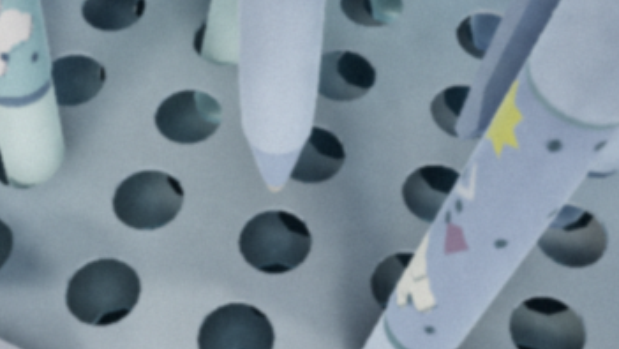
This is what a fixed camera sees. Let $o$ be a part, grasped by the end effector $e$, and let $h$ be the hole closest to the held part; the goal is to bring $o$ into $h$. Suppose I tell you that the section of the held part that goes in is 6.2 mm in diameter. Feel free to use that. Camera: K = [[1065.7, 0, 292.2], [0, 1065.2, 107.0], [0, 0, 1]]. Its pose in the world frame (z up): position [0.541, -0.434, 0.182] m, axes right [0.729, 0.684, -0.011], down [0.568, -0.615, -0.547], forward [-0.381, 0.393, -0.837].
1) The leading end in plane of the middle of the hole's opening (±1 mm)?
No
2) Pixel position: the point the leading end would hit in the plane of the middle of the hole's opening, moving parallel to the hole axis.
(277, 240)
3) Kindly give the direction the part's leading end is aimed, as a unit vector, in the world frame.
[0.05, -0.12, -0.99]
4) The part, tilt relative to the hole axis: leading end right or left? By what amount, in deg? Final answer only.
3.0° left
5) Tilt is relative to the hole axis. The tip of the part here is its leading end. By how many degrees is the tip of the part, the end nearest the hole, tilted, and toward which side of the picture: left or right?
3.0° to the left
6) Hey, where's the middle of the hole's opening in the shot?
(275, 240)
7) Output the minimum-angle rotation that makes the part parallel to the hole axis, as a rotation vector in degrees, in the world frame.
[7, 3, 0]
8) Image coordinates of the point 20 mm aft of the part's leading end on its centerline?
(278, 96)
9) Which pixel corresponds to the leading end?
(275, 185)
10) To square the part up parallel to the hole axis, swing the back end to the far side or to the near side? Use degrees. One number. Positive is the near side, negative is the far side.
6.5
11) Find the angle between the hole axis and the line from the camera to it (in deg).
26.1
